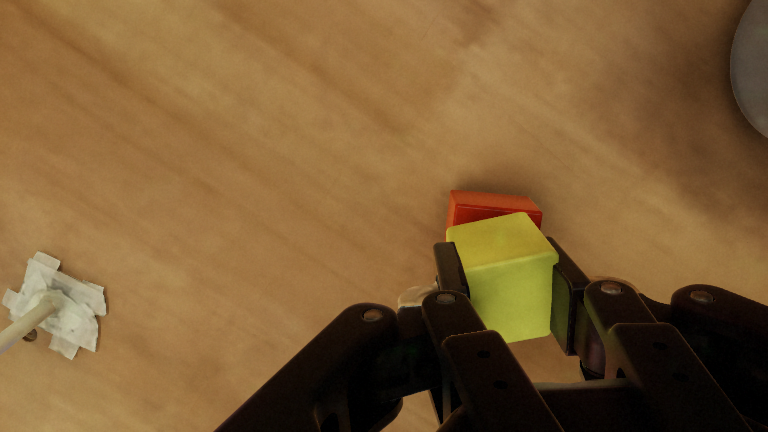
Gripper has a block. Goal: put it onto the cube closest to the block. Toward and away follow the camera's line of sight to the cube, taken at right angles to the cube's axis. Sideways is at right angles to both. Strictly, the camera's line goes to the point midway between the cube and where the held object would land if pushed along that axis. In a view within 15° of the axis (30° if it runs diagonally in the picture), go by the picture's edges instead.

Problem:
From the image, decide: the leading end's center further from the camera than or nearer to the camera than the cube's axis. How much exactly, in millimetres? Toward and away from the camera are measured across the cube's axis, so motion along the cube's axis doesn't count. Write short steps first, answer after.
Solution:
Leading end at x=485, y=255, cube at x=493, y=249
Gap along the axis ≈ 9.6 mm
Pushed straight on, it lands at x=481, y=246
Its miss has a component of 7.1 px nearer to the camera
Scale that way ≈ 2.52 px/mm
Offset = 7.1 / 2.52 = 2.8 mm
Answer: Nearer, 2.8 mm
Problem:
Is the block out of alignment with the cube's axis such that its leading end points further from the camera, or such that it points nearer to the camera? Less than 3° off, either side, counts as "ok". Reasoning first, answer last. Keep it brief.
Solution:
Leading end at x=485, y=255
30 mm back along its center line: x=504, y=297
If it were straight, that would be at x=498, y=286
The difference has a component of 12.1 px further from the camera
At about 3.09 px/mm, that's 12.1 / 3.09 = 3.9 mm
Its tail end leans asin(3.9 / 30) = 7° that way, so its leading end points nearer to the camera
Answer: Nearer
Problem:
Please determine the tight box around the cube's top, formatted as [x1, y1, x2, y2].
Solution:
[445, 204, 544, 293]
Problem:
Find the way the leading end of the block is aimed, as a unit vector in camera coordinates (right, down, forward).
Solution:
[0.00, -0.35, 0.94]
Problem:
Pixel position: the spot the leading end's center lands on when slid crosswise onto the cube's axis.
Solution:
x=497, y=257
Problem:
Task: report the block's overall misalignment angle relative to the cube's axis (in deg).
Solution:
8°
